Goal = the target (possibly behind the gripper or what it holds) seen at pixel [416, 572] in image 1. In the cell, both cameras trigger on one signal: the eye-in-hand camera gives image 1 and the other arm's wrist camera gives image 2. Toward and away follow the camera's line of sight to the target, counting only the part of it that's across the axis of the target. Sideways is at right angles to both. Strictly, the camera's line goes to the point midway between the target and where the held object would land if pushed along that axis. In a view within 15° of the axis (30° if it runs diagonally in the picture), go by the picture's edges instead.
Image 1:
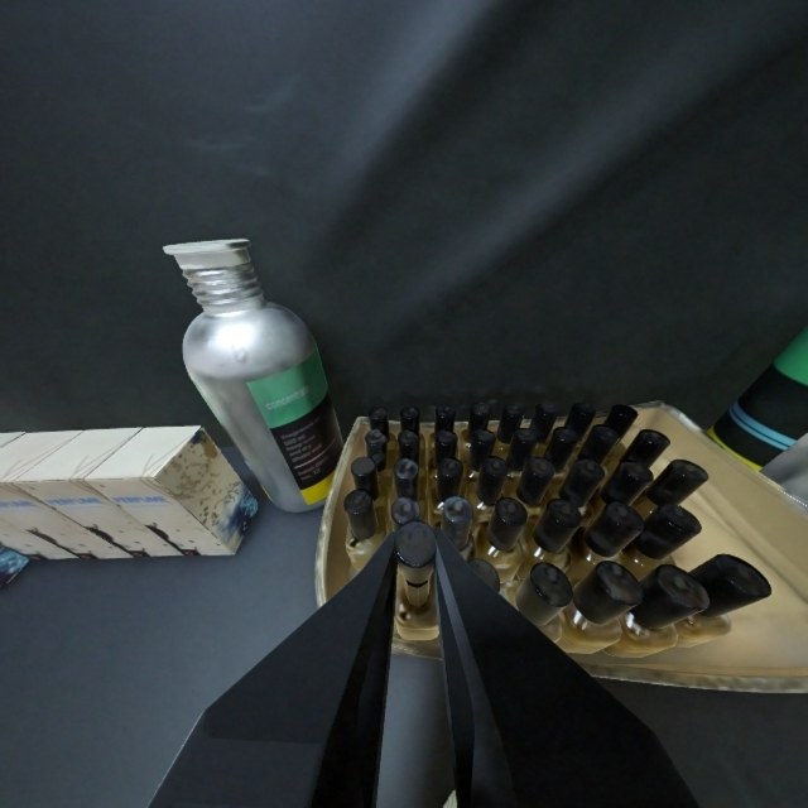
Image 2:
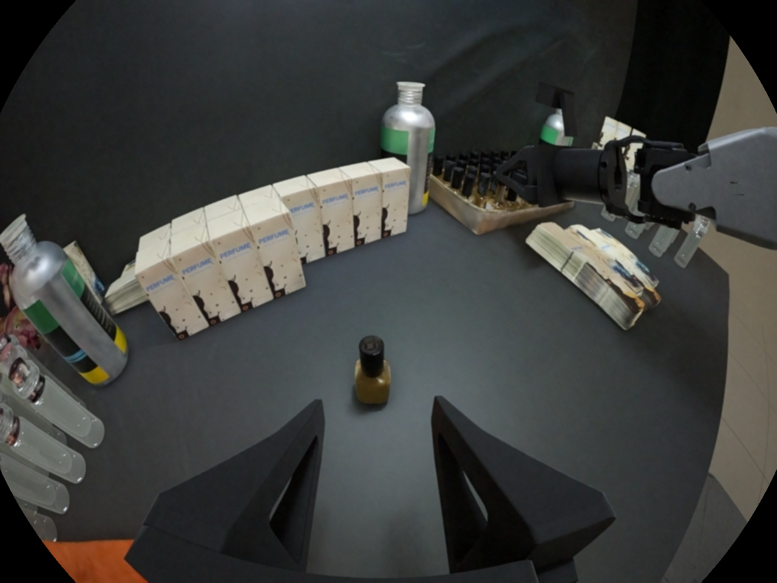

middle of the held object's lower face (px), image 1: (416, 562)
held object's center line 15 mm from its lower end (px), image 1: (416, 552)
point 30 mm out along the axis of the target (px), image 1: (415, 540)
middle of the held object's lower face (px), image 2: (501, 181)
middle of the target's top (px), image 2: (501, 184)
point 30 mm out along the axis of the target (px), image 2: (506, 164)
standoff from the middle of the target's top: 4 mm
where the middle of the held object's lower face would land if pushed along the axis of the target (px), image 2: (500, 183)
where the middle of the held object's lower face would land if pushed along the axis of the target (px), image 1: (416, 565)
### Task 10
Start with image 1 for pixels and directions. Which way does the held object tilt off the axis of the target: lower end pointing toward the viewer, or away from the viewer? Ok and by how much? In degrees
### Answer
away, 8°
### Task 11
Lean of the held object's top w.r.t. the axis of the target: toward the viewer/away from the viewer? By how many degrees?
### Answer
toward, 8°
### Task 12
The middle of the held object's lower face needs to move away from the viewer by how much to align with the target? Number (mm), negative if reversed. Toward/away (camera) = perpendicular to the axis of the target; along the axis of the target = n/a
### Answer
-3
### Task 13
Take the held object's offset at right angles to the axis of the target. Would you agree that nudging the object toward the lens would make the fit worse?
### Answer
No
